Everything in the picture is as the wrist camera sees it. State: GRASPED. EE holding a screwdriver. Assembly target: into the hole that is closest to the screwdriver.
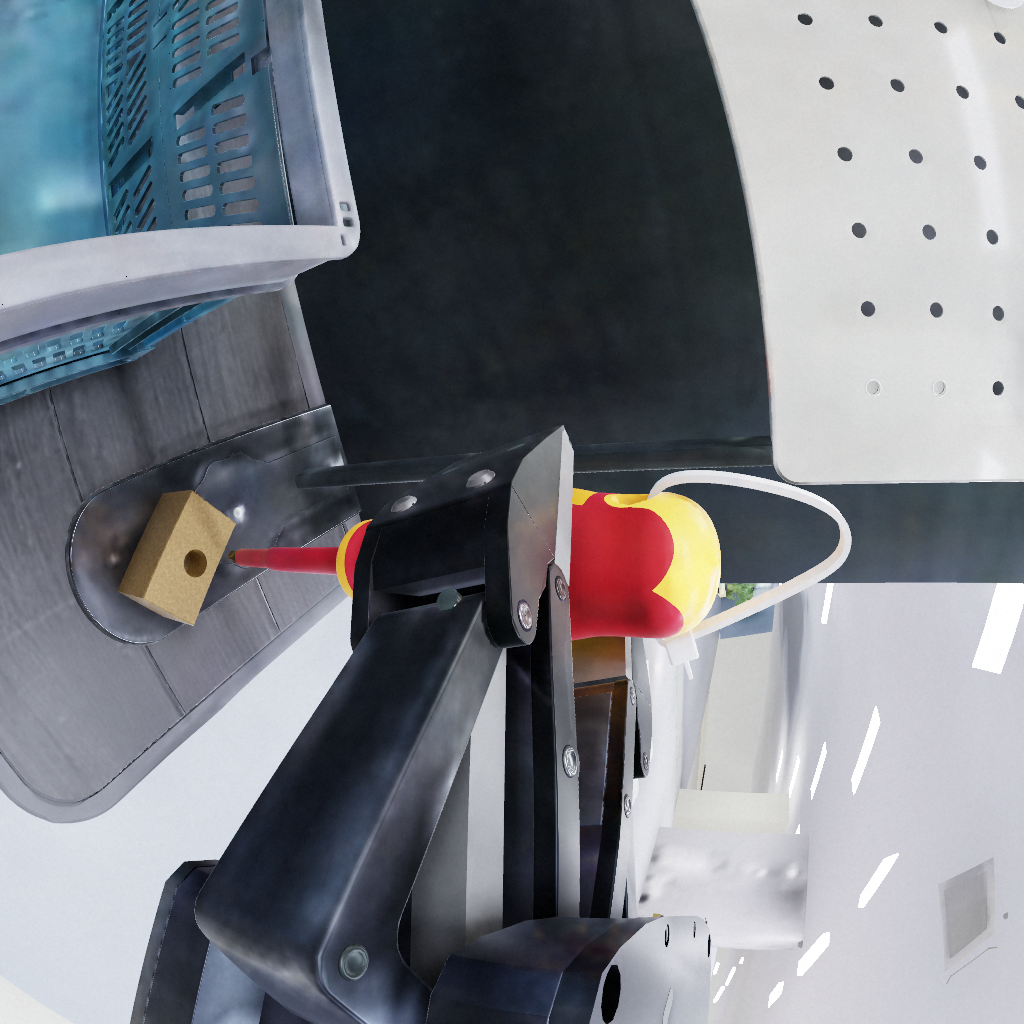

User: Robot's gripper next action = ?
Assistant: Tilt the screwdriver's tail end 11° farther from the camera, pivoting on its leading end. Shift the screwdriver 4 mm down in the image and 15 mm closer to the camera. Then slide it straight in.
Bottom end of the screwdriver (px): (228, 556)
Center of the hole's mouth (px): (195, 563)
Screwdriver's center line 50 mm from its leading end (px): (277, 559)
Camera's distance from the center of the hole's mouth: 24.2 cm
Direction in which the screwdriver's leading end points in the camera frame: [-0.81, 0.05, 0.58]
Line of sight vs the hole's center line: 30°
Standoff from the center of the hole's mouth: 5 mm
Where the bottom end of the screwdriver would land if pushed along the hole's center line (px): (223, 556)
